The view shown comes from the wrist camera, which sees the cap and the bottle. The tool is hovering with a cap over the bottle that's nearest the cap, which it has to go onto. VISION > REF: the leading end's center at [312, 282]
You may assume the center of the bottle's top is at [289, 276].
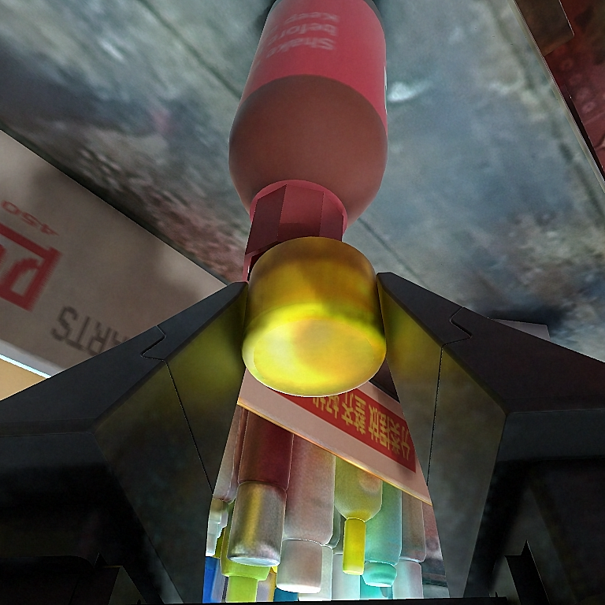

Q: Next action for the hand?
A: Tilt the cap's tail end 4° left and 8° to the far side, pivoting on its leading end. Move the cap 7 mm left and 5 mm to the far side. Then guide it straight on.

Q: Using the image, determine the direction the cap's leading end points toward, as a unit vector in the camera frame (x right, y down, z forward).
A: [0.01, -0.71, 0.70]

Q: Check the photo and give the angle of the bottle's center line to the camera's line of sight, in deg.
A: 50

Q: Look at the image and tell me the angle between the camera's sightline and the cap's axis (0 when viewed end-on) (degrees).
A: 43

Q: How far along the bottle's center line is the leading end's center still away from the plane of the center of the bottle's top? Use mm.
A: 5 mm

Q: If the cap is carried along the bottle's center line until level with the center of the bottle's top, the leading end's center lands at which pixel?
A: [314, 268]
